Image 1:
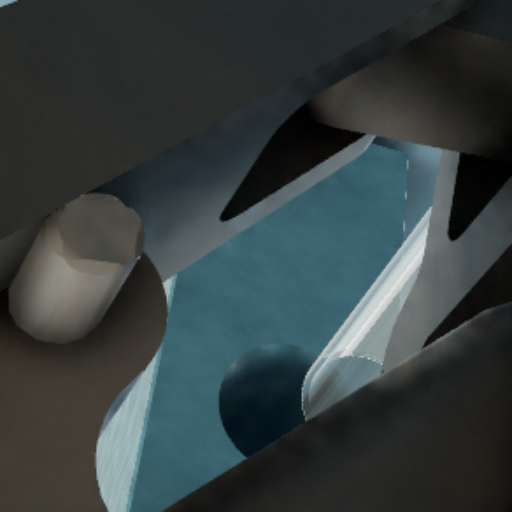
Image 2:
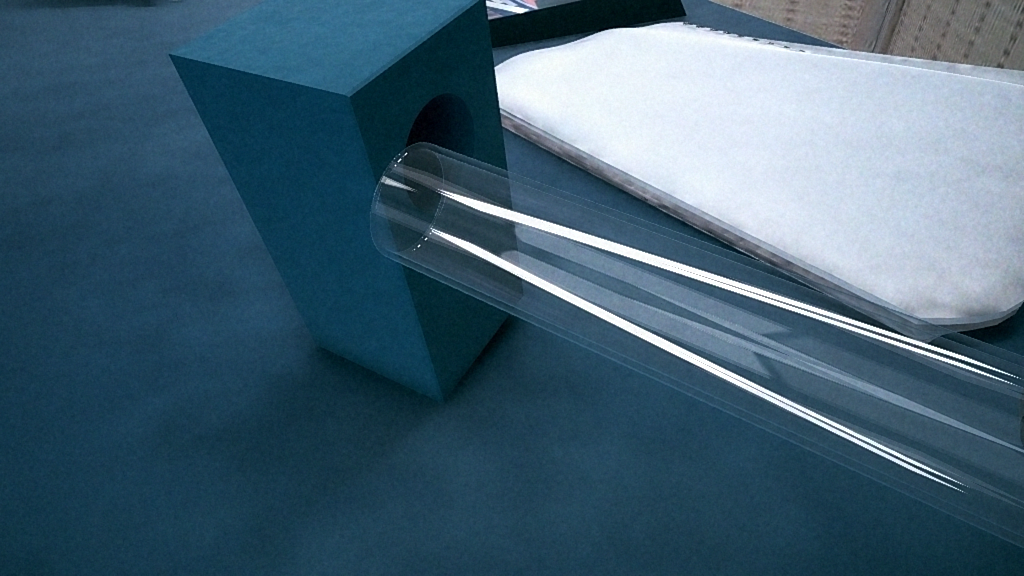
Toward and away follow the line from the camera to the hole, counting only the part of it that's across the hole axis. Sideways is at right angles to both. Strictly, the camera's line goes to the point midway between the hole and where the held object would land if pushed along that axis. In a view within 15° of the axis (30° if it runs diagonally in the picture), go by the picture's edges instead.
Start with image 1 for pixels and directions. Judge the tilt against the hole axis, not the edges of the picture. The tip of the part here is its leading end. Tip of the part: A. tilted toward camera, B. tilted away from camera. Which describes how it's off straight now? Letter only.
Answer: A

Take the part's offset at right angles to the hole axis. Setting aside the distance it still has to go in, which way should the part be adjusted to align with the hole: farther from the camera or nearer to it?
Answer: Nearer

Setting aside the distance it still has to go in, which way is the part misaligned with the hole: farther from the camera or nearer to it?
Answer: Farther

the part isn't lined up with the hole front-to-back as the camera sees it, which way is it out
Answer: back, away from the camera

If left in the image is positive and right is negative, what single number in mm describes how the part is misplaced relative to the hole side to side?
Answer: -8.5 mm
